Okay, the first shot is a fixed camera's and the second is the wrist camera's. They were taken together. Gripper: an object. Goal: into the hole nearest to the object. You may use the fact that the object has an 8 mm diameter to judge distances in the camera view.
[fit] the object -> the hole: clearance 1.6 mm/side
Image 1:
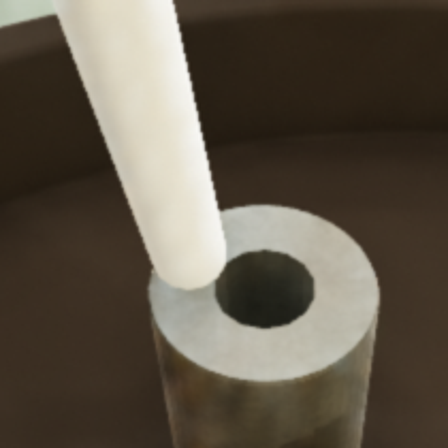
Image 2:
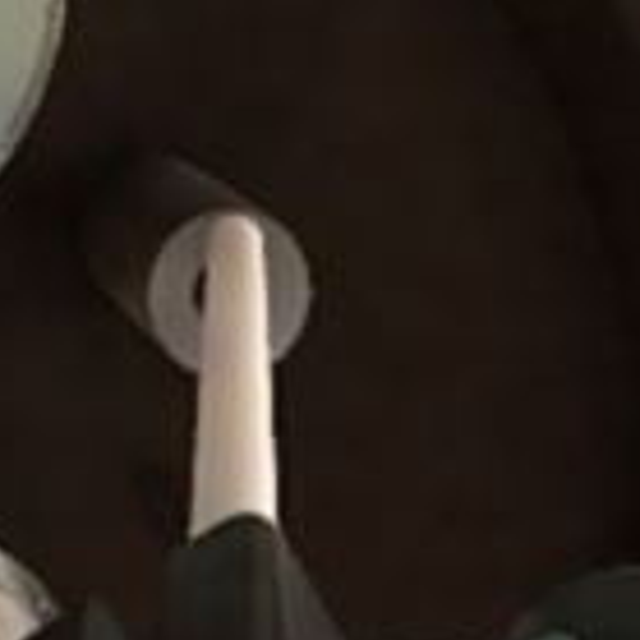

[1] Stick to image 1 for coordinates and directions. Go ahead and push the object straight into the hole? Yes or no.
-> No. Tilt the object's back end 4° right and 15° away from the camera, pivoting on its leading end. Move the object 7.8 mm right and 2.3 mm toward the camera. Then guide it straight in.

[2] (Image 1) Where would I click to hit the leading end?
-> [189, 255]

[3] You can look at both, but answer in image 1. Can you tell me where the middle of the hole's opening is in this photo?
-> [264, 288]

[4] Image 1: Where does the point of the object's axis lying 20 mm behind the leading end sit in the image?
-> [157, 149]

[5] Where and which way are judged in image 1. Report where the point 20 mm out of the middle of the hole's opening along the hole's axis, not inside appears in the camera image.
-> [261, 146]

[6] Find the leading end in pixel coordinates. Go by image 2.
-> [235, 242]

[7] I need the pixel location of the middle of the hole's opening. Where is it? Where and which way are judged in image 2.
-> [229, 293]

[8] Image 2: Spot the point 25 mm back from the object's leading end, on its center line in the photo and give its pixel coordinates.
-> [235, 279]

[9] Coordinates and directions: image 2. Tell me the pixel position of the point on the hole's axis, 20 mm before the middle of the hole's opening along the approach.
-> [266, 324]

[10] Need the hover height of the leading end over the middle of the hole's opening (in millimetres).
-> 3.2

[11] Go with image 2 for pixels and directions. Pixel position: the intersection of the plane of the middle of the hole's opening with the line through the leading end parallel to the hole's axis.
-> [229, 238]

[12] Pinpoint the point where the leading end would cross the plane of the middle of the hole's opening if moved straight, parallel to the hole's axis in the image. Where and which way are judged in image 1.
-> [191, 275]
